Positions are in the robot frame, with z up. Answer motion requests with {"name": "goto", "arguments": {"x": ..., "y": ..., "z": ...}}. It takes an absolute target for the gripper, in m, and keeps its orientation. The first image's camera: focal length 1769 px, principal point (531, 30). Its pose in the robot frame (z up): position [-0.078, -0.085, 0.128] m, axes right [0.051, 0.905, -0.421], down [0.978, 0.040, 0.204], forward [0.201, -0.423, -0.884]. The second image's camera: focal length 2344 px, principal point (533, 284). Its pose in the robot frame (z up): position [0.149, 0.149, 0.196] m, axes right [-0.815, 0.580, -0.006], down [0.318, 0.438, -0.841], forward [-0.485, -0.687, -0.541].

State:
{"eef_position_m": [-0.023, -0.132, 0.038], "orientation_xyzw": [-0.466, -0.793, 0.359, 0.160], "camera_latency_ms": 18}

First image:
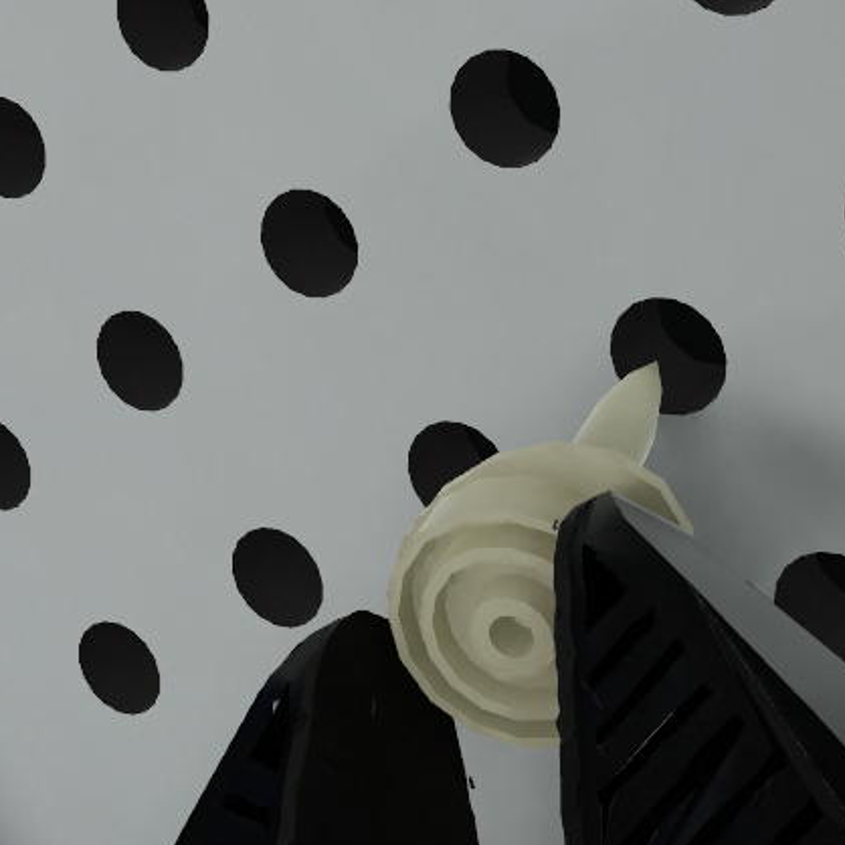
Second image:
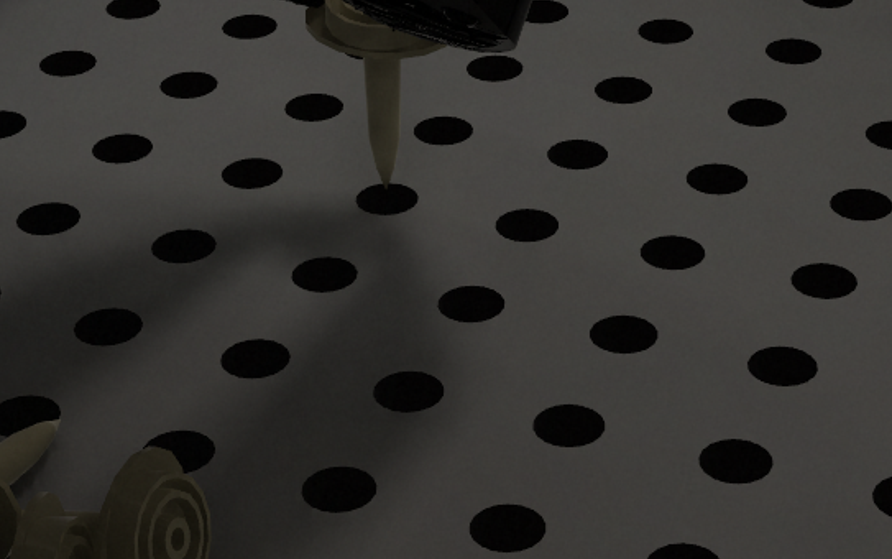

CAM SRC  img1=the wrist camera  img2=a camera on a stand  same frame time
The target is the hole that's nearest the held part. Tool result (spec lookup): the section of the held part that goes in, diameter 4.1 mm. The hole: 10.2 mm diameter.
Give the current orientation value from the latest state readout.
[-0.466, -0.793, 0.359, 0.160]
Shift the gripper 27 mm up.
{"name": "goto", "arguments": {"x": -0.023, "y": -0.132, "z": 0.065}}
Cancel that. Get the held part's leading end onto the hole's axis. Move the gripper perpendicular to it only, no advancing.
{"name": "goto", "arguments": {"x": -0.023, "y": -0.132, "z": 0.038}}
